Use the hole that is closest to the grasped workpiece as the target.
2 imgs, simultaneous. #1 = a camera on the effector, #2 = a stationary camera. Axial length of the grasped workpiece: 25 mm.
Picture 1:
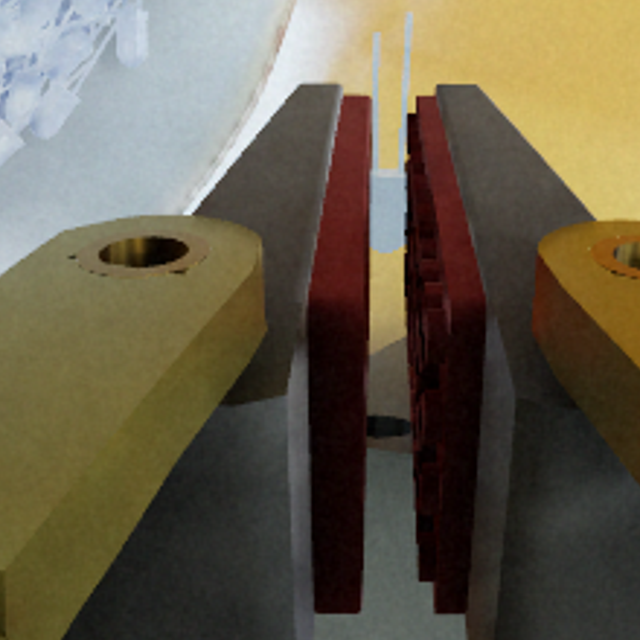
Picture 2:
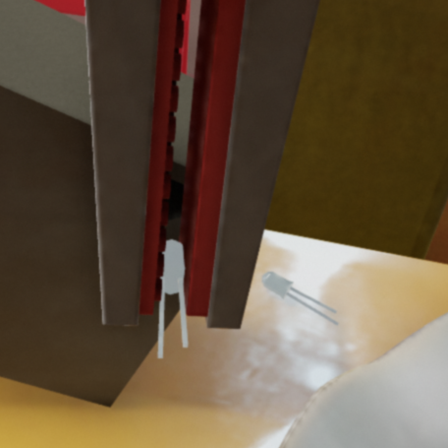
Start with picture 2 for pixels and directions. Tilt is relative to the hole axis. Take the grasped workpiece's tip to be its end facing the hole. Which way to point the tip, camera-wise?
Toward the camera.

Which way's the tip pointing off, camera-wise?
Away from the camera.

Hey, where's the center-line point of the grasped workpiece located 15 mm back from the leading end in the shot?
(171, 306)

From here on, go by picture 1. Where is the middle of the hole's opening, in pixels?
(376, 426)

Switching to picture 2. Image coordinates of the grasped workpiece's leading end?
(171, 246)

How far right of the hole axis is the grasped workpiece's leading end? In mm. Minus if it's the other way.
0

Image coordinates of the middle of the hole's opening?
(168, 200)

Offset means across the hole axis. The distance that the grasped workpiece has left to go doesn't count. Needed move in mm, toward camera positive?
-6 mm

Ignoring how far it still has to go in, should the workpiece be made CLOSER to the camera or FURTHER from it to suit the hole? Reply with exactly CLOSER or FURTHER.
FURTHER

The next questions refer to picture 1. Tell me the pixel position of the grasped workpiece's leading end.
(384, 252)

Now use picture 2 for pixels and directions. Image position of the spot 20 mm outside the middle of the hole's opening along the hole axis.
(169, 272)

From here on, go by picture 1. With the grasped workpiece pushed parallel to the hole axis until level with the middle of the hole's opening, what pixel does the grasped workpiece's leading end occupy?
(379, 443)

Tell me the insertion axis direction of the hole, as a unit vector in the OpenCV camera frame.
[-0.02, 0.98, 0.19]

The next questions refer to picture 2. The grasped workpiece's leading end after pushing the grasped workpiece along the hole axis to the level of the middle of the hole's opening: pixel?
(169, 170)

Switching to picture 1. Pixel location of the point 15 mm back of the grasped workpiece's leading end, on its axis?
(390, 111)

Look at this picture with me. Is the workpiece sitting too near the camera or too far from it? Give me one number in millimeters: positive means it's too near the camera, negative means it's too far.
+6 mm
